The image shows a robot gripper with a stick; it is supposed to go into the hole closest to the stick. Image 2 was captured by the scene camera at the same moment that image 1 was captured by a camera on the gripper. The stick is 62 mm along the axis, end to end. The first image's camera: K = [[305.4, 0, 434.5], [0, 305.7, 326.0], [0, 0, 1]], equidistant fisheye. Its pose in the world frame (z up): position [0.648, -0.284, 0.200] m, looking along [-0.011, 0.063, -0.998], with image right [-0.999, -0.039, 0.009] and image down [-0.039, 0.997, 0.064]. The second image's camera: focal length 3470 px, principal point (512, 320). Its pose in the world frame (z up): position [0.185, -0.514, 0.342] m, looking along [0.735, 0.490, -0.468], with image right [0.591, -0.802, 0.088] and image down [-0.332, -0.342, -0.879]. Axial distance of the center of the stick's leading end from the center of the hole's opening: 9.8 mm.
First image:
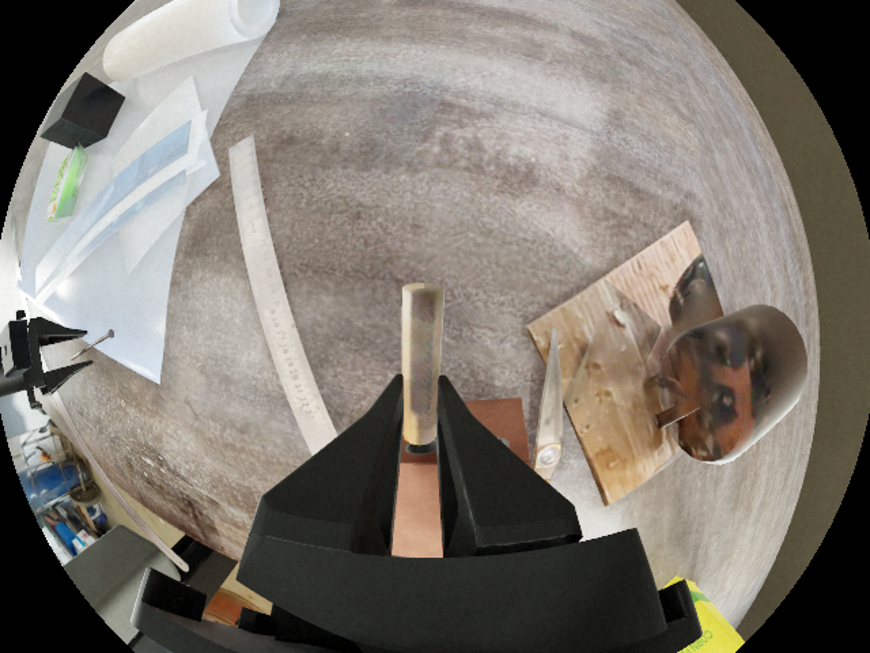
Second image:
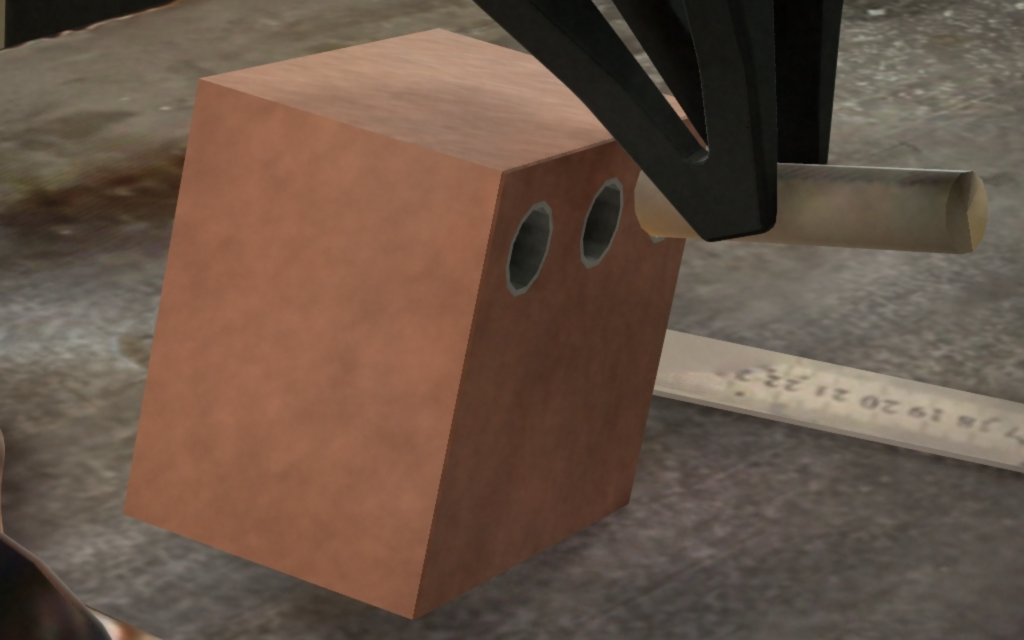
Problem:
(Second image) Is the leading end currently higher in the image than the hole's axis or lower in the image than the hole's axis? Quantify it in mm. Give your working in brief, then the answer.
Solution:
Leading end at (657, 196), hole at (601, 222)
Gap along the axis ≈ 9.8 mm
Pushed straight in, it lands at (606, 181)
Its miss has a component of 40.7 px up in the image
Scale that way ≈ 5.7 px/mm
Offset = 40.7 / 5.7 = 7.1 mm
=> Higher, 7.1 mm
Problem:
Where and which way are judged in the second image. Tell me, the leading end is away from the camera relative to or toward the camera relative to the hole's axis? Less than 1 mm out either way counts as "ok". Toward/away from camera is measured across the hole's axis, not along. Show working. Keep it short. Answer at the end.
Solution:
The second image: leading end at (657, 196), hole at (601, 222)
The first image: leading end at (419, 434), hole at (423, 446)
Let g be the gap along the axis, d the offset away from the second image's camera, and s the offset downward in the second image
s ≈ -7.1 mm
In the second image it looks 7.8 mm out along the axis: 0.93 g + 0.36 d = 7.8
In the first image it looks -0.8 mm across the axis (right is positive): -0.84 d + 0.54 s = -0.8
Solving: g = 9.8 mm, d = -3.6 mm
=> Toward
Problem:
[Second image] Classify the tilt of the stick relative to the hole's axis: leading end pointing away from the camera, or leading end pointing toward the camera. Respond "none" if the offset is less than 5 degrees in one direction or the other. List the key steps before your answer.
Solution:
If it were straight, the stick would be seen about 70° from end-on
It's seen about 55° from end-on
Its rear end leans 70 - 55 = 15° toward the camera, so its leading end points away from the camera
=> Away
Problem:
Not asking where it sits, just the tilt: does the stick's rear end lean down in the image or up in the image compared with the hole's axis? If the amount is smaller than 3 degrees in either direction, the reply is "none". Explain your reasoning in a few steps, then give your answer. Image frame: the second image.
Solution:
Leading end at (657, 196)
50 mm back along its center line: (904, 208)
If it were straight, that would be at (923, 277)
The difference has a component of 59.6 px up in the image
At about 6.0 px/mm, that's 59.6 / 6.0 = 9.9 mm
Its rear end leans asin(9.9 / 50) = 11° that way, so its leading end points down in the image
=> Up
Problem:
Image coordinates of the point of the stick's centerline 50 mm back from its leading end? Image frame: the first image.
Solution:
(421, 322)
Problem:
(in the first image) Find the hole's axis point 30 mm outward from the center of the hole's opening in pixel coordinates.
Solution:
(414, 383)
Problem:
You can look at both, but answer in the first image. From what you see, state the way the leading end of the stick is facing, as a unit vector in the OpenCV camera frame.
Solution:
[-0.04, 0.93, 0.36]
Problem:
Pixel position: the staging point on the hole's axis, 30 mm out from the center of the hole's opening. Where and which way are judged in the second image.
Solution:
(756, 270)
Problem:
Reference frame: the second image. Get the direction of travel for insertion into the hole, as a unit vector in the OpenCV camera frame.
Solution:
[-0.88, -0.29, 0.37]
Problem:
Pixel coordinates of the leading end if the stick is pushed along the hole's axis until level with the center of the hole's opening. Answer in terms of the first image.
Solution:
(422, 454)
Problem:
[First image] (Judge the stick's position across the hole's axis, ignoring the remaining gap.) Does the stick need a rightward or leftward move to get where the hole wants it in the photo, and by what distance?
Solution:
Rightward, 0.8 mm
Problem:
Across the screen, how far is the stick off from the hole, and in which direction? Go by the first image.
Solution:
0.8 mm to the left
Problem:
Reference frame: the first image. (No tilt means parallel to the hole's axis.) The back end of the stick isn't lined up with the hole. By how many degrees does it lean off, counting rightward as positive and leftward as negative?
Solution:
+7°
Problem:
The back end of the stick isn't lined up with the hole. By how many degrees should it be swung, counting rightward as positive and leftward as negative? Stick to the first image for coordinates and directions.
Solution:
-7°
